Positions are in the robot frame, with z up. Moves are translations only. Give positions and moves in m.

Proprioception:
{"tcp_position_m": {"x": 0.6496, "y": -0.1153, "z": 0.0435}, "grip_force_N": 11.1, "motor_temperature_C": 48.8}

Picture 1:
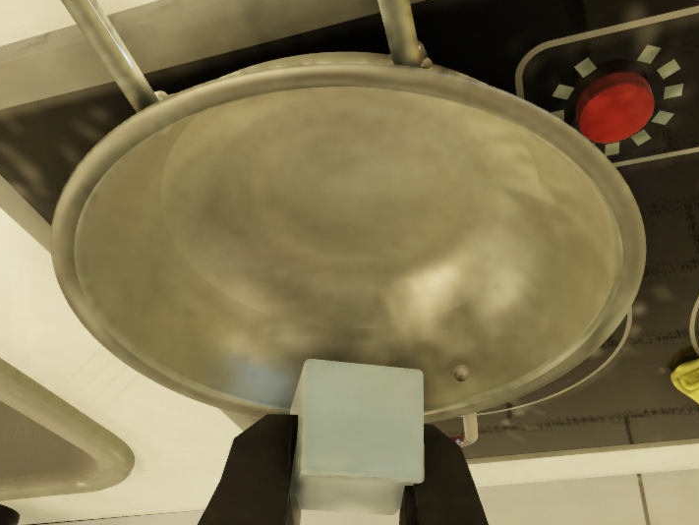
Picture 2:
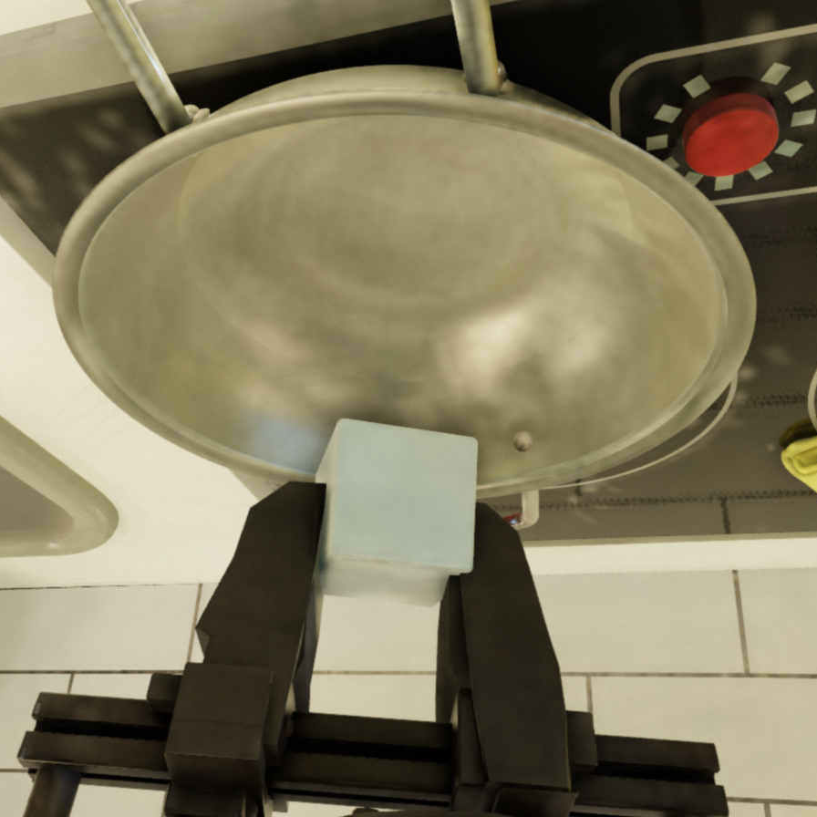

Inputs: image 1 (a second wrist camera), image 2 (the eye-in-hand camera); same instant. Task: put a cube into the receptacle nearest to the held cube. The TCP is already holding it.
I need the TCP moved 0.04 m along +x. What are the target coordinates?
{"x": 0.6896, "y": -0.1153, "z": 0.0435}
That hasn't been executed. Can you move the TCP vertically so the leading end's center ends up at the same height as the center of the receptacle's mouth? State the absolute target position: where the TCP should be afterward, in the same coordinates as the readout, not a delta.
{"x": 0.6496, "y": -0.1153, "z": 0.0421}
